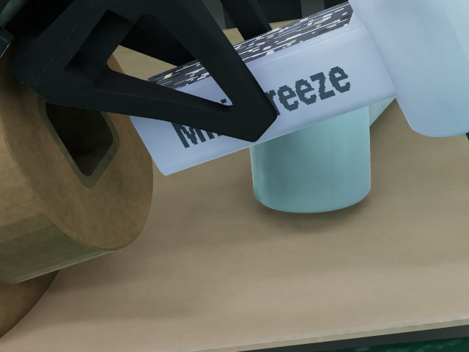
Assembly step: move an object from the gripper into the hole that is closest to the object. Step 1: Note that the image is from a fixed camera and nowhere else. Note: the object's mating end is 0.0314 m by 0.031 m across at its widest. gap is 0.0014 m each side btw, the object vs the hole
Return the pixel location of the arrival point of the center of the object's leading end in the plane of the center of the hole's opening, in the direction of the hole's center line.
[95, 149]

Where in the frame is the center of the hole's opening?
[79, 123]

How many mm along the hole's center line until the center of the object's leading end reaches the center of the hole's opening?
28.4 mm

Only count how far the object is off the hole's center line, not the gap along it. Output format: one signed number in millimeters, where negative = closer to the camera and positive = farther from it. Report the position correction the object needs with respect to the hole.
-4.2

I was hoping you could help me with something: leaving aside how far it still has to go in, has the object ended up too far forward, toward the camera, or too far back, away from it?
back

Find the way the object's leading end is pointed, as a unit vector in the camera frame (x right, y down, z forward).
[-0.86, 0.29, 0.41]

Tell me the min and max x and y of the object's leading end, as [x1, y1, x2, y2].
[124, 73, 186, 180]

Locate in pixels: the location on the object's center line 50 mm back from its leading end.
[273, 83]

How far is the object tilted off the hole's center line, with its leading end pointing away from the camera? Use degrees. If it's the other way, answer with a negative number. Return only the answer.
-1

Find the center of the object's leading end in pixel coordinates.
[156, 126]

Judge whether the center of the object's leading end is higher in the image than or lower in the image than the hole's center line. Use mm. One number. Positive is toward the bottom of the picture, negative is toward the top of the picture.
11.4

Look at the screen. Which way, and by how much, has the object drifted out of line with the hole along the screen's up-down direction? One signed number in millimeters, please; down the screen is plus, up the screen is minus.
+11.4 mm

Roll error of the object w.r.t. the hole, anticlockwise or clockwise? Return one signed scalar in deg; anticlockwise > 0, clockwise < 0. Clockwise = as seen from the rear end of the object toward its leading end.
1

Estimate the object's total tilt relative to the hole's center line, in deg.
1°
